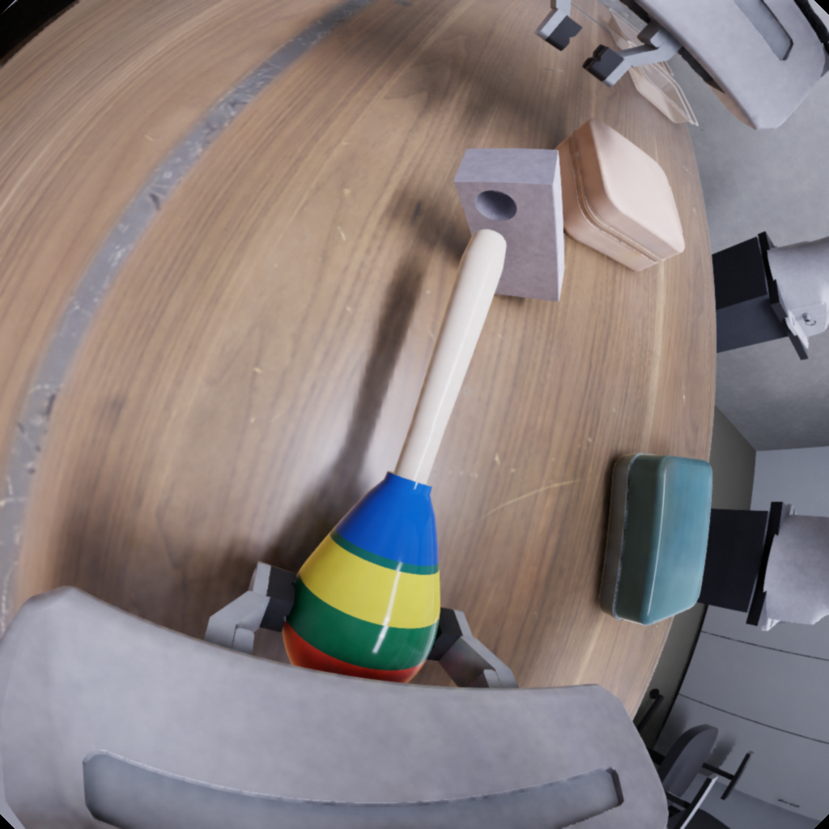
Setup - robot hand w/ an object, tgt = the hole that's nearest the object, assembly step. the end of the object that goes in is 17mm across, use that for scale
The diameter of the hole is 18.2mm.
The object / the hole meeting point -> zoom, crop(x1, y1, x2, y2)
crop(350, 120, 620, 390)
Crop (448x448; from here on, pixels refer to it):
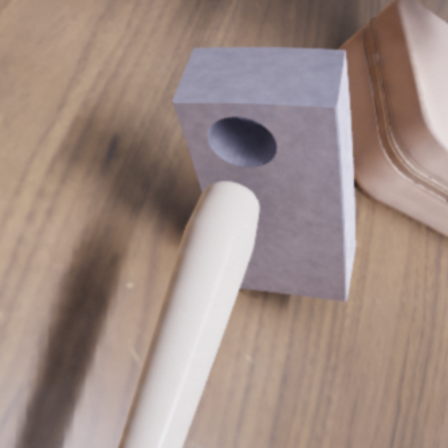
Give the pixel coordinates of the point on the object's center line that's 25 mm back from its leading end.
[206, 275]
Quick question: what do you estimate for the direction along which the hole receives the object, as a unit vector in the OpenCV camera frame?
[0.30, -0.93, 0.22]
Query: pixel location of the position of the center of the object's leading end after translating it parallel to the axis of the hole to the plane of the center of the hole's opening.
[244, 154]
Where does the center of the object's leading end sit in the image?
[234, 193]
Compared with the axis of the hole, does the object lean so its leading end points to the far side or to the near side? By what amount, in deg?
7 degrees to the near side
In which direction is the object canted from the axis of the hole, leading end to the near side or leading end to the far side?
Near side
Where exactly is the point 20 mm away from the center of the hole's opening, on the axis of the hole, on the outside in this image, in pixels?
[226, 197]
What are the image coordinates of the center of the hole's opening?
[242, 142]
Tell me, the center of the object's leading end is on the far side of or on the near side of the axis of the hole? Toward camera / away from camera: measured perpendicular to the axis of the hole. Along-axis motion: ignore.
Far side
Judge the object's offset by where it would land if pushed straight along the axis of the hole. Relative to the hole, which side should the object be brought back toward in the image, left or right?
Left
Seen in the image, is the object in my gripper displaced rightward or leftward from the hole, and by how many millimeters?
Rightward, 2 mm
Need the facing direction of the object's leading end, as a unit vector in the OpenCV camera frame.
[0.33, -0.94, 0.10]
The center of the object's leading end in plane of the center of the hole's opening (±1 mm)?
No
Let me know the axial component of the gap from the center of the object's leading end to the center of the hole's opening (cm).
1.4
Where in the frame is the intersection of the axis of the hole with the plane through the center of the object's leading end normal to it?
[230, 181]
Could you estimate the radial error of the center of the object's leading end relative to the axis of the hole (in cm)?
0.4
